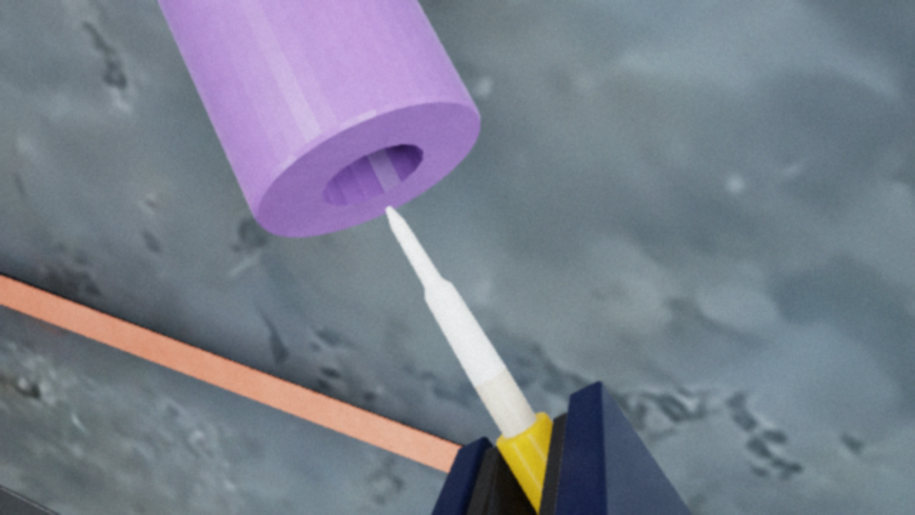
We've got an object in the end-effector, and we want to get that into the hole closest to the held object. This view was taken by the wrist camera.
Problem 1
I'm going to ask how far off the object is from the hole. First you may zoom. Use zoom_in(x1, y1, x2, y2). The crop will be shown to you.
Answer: zoom_in(200, 40, 640, 480)
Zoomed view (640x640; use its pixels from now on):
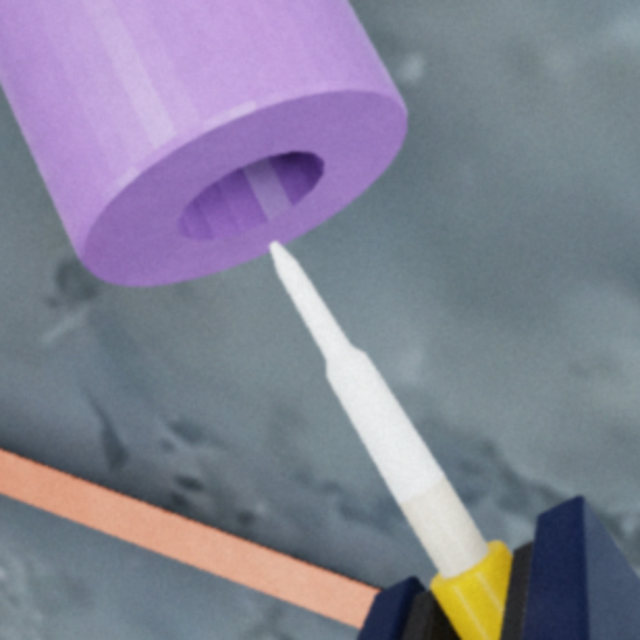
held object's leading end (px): (272, 243)
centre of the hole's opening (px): (252, 198)
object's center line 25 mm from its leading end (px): (458, 550)
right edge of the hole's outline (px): (324, 162)
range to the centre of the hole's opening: 7.3 cm
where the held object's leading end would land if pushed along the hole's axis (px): (243, 183)
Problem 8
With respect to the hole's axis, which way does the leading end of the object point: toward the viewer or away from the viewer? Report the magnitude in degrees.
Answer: toward, 11 deg
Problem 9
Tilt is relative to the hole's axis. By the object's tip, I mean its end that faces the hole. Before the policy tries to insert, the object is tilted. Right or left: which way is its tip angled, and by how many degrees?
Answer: Left, 5 degrees
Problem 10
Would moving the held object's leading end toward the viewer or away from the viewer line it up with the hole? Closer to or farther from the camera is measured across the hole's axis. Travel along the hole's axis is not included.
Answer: away
